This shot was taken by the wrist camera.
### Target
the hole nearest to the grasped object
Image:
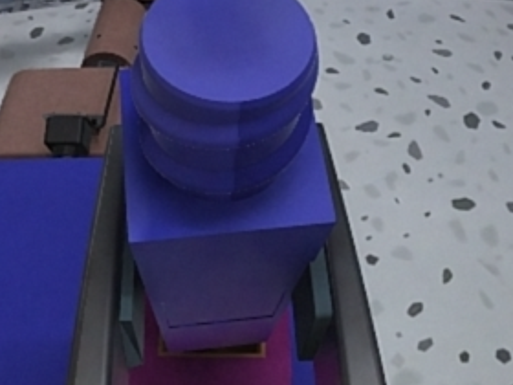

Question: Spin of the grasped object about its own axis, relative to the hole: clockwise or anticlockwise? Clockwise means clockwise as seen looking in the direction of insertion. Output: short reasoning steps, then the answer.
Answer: Across its bottom, its midline runs from [164, 305] to [259, 295]
Matched to the hole, that would run from [163, 298] to [260, 301]
So it's rolled about 8° anticlockwise
=> Anticlockwise
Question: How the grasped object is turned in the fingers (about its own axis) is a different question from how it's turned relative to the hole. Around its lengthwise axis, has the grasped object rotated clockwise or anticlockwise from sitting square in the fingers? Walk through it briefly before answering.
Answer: Across its bottom, its midline runs from [164, 305] to [259, 295]
Square in the fingers, that would run from [163, 300] to [260, 299]
So it's rolled about 5° anticlockwise
=> Anticlockwise
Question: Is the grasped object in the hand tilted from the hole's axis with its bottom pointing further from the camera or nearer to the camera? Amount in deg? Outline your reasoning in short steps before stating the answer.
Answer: If it were straight, the grasped object would be seen about 28° from end-on
It's seen about 14° from end-on
Its rear end leans 28 - 14 = 14° nearer to the camera, so its bottom points further from the camera
=> 14 degrees further
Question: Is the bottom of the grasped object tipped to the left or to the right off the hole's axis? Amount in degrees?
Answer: 2 degrees left
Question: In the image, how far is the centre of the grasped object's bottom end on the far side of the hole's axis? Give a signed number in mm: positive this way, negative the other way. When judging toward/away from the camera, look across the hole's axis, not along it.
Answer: -0.2
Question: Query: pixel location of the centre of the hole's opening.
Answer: [212, 308]
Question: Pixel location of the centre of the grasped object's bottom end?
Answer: [212, 300]
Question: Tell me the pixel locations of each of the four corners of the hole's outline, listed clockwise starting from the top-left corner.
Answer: [168, 267], [259, 268], [261, 353], [162, 352]
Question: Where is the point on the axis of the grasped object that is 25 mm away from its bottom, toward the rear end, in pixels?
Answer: [213, 277]
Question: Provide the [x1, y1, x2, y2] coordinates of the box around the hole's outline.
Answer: [162, 267, 261, 353]
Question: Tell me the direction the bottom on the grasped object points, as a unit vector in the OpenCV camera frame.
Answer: [-0.02, 0.33, 0.94]
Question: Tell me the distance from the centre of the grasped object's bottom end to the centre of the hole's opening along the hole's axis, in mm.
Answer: 6.2
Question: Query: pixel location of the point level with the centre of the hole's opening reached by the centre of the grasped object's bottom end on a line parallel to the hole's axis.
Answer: [212, 309]
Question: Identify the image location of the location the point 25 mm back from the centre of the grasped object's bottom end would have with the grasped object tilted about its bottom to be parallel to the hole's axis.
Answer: [209, 257]
